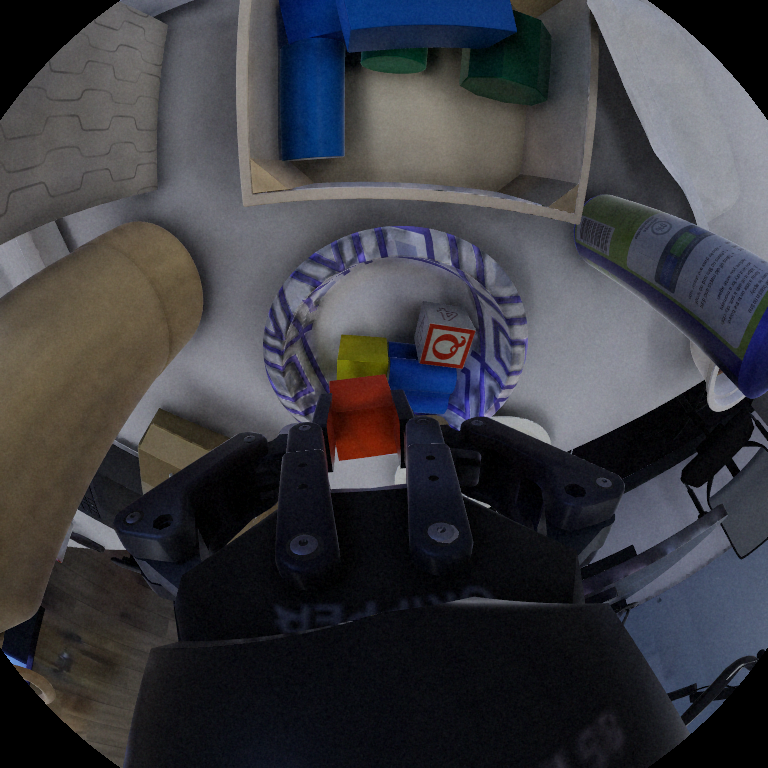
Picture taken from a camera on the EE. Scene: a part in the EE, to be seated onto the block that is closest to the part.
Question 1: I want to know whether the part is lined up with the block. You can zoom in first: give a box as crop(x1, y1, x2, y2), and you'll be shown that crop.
crop(260, 320, 430, 490)
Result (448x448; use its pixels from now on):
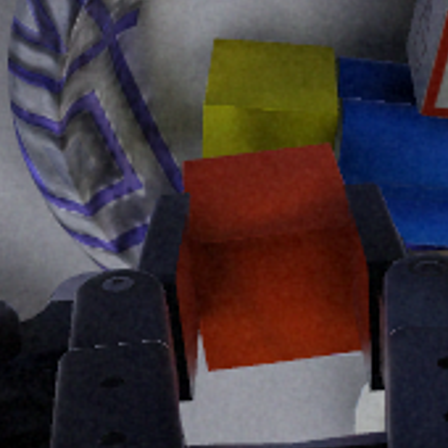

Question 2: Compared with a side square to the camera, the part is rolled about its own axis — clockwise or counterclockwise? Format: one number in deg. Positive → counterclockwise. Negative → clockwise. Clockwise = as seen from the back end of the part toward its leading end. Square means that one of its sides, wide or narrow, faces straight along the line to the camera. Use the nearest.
-3

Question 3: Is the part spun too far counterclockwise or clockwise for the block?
Counterclockwise

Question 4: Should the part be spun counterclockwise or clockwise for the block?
Clockwise

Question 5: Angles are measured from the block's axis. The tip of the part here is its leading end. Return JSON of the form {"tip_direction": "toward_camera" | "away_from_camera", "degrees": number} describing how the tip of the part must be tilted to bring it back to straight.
{"tip_direction": "toward_camera", "degrees": 9}

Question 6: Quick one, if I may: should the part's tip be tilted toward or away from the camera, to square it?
Toward

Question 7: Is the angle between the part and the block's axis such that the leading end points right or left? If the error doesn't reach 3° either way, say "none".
left

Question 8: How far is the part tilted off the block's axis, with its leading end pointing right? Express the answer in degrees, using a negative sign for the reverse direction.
-6

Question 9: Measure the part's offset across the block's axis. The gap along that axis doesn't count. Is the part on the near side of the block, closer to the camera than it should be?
Yes

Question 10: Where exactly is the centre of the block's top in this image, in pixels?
(266, 163)

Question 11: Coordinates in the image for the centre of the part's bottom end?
(263, 213)

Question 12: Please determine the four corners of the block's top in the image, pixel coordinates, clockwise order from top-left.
(202, 104), (340, 113), (325, 216), (200, 208)

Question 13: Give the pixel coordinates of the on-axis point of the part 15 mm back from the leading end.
(270, 256)

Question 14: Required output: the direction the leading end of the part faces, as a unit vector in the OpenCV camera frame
[-0.16, -0.49, 0.86]

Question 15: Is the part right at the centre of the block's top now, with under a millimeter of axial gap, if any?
no

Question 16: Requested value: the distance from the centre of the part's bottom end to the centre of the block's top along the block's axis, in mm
19.7

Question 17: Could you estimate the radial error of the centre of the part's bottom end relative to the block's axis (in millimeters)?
2.8
